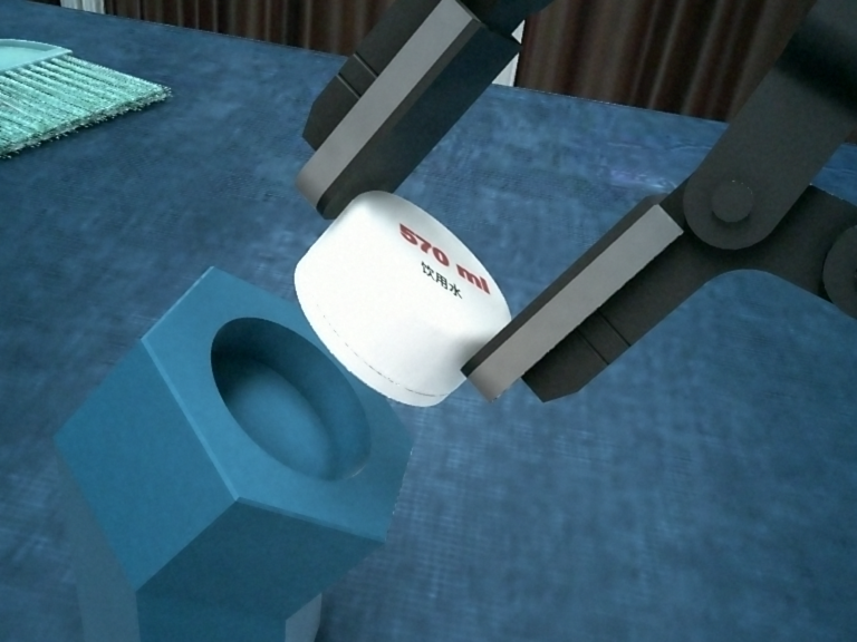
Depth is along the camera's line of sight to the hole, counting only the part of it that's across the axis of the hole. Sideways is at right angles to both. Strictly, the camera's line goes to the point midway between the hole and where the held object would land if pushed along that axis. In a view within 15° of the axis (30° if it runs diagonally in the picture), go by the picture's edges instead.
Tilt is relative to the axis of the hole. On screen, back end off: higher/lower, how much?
Higher, 2°
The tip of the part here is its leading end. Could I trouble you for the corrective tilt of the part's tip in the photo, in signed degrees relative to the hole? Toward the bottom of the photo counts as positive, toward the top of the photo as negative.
-2°
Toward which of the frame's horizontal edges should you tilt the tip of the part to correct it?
Toward the top edge
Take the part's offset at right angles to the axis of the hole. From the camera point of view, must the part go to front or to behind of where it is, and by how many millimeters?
To behind, 1.7 mm
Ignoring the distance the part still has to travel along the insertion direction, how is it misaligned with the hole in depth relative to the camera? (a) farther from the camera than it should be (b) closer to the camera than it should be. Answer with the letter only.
b
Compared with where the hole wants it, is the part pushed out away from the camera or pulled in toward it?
Pulled in
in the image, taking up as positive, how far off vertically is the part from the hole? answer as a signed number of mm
-0.8 mm
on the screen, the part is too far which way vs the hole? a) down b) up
a
